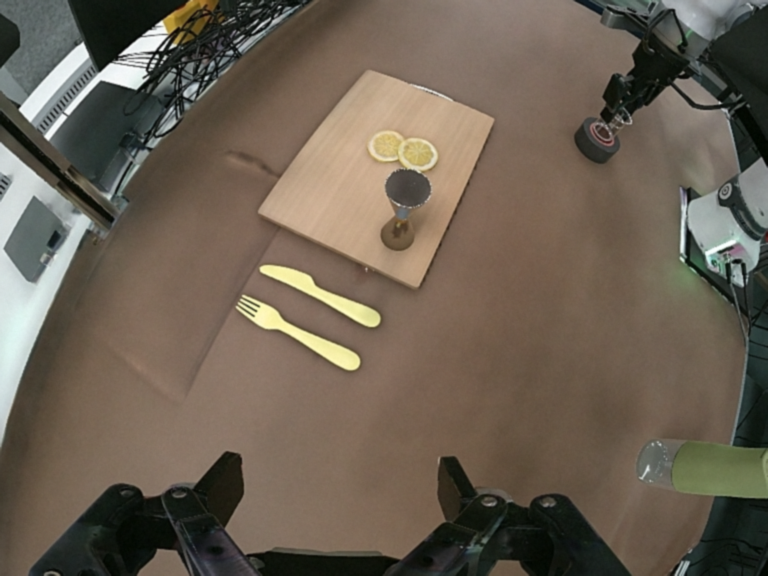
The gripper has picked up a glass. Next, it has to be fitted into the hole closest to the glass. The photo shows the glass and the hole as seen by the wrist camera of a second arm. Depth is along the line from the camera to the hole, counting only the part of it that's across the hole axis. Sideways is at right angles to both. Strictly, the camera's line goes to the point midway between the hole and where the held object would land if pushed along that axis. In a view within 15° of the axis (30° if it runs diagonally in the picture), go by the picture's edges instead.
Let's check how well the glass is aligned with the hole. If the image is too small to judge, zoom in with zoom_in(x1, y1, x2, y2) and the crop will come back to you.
zoom_in(550, 90, 650, 190)
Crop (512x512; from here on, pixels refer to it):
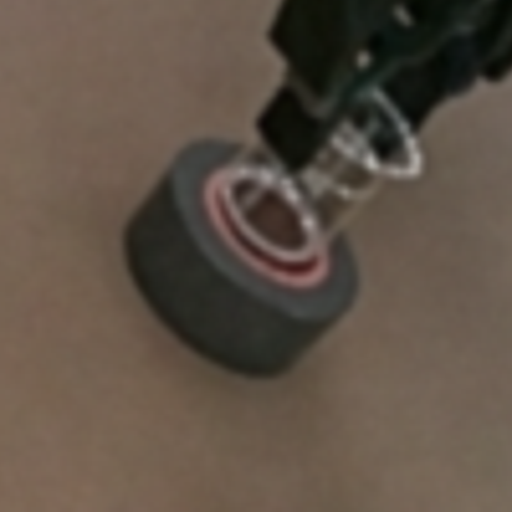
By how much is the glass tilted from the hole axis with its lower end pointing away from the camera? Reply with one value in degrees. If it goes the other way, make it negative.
0.6
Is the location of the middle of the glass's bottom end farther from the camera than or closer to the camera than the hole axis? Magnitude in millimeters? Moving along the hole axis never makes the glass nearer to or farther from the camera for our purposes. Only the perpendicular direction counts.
Hard to tell from this view: somewhere between 6.0 mm closer and 9.0 mm farther. I'd look again from closer, or from another side.
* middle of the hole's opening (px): (268, 225)
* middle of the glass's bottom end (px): (267, 217)
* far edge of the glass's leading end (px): (286, 195)
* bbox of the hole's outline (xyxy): [216, 176, 318, 275]
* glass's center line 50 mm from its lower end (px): (340, 132)
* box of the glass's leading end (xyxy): [220, 172, 312, 263]
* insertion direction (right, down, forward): [-0.06, 0.28, 0.96]
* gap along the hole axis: 2.3 mm
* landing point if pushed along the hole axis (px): (264, 221)
